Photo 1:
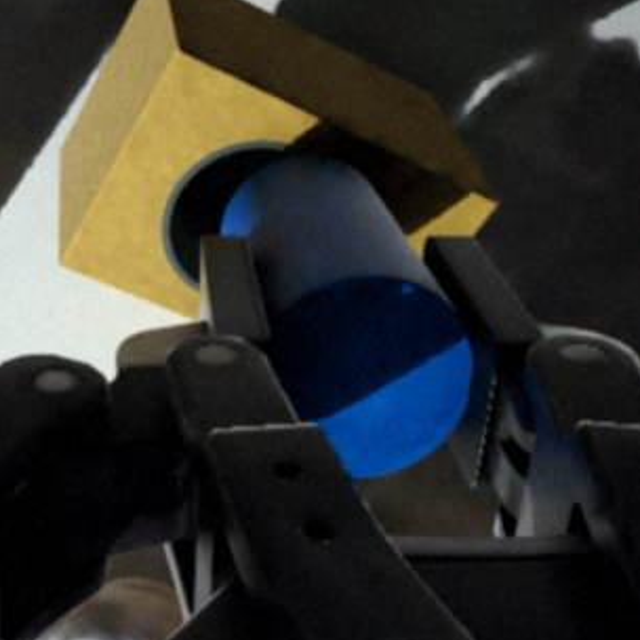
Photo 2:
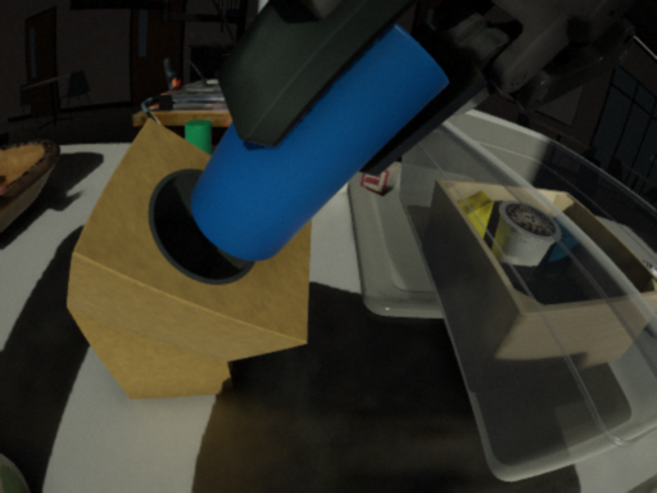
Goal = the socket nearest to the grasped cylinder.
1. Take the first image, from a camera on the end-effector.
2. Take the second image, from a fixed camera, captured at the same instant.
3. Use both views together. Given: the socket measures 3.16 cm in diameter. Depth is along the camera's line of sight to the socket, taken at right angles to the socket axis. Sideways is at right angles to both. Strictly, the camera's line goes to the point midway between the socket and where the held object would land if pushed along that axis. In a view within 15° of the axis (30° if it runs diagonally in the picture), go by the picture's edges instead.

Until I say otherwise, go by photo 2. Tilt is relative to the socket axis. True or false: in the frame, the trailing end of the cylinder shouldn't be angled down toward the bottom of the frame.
False
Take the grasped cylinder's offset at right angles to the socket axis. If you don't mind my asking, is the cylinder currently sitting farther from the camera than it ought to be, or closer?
farther
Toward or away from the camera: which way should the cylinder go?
Toward the camera
